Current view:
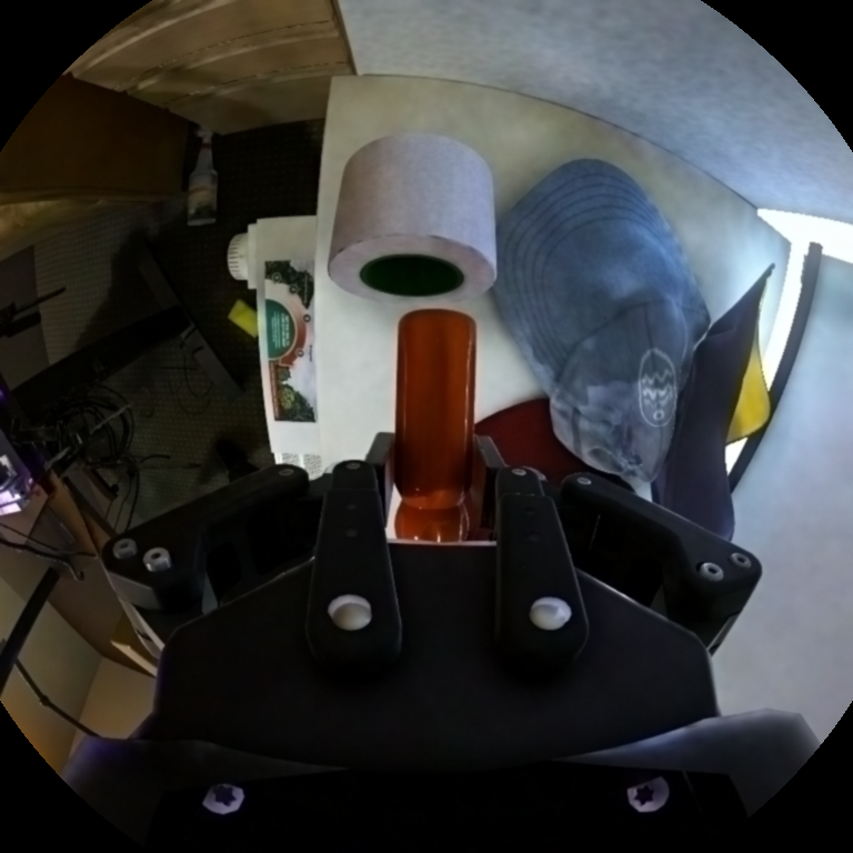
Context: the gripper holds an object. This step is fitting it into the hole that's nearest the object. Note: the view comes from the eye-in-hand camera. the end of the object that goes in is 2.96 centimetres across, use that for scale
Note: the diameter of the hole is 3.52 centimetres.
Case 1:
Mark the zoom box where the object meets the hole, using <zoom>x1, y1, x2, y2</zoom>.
<zoom>250, 160, 660, 570</zoom>
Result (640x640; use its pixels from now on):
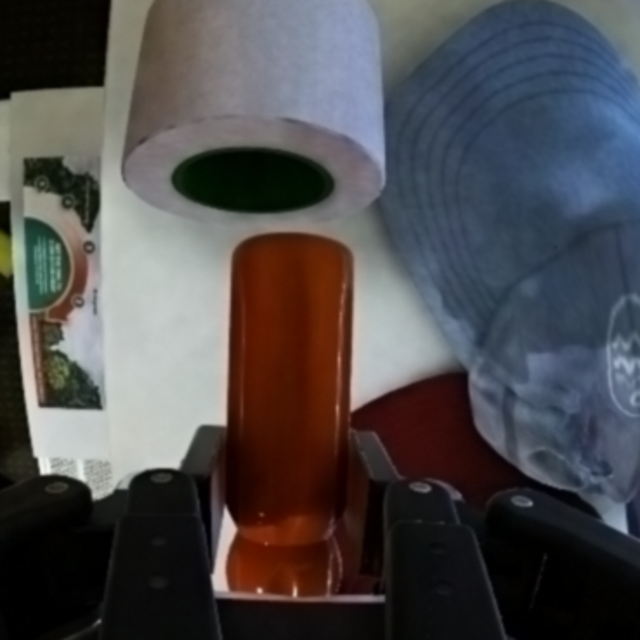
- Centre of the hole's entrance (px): [252, 184]
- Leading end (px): [293, 242]
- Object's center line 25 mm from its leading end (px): [290, 345]
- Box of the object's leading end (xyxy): [237, 229, 348, 253]
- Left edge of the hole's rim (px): [180, 183]
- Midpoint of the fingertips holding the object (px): [286, 462]
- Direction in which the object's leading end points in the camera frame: [0.03, -0.99, -0.10]
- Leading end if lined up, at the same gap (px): [249, 236]
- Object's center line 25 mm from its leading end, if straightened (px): [290, 344]
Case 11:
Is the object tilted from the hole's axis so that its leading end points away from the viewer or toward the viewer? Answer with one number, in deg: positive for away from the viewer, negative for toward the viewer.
-6
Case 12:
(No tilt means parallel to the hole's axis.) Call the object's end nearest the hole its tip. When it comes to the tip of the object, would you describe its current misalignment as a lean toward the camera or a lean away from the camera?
Toward
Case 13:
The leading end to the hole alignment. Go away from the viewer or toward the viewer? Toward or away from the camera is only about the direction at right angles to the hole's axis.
Toward
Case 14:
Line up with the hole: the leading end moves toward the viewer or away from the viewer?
Toward
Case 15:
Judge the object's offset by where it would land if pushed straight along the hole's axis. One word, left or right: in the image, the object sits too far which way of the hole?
right
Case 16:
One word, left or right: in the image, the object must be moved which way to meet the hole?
left
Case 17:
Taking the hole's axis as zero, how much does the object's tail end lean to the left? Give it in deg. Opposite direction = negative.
-1
